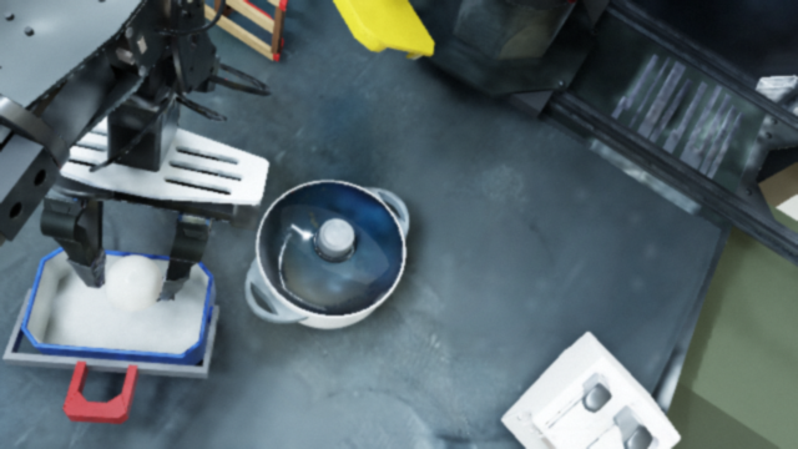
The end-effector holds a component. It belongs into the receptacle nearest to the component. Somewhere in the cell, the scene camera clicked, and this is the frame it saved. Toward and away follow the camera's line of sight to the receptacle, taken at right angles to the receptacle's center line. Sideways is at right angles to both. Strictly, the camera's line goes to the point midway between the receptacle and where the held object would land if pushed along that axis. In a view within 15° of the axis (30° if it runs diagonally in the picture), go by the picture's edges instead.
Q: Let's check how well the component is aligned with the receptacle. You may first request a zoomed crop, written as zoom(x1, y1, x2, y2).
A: zoom(0, 119, 330, 449)
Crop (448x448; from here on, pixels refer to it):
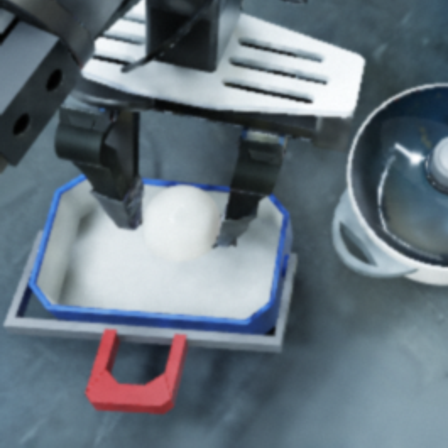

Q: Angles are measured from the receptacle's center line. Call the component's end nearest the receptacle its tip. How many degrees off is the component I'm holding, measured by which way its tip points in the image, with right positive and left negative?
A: -14°

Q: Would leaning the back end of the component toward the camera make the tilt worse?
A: No

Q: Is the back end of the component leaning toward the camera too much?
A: No

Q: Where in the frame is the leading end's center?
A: (182, 231)

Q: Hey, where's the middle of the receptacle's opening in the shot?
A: (164, 247)

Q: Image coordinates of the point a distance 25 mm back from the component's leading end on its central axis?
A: (181, 203)

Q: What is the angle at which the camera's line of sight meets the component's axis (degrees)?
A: 36°

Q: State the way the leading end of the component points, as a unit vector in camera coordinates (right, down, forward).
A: [-0.28, 0.65, 0.70]

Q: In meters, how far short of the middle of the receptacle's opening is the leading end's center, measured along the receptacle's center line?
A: Unclear from this far: probably 0.000 to 0.045 m. A closer look would help.

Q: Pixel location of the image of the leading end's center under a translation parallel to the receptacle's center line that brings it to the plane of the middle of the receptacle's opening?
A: (186, 239)

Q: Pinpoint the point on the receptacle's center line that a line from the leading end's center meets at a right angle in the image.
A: (159, 239)
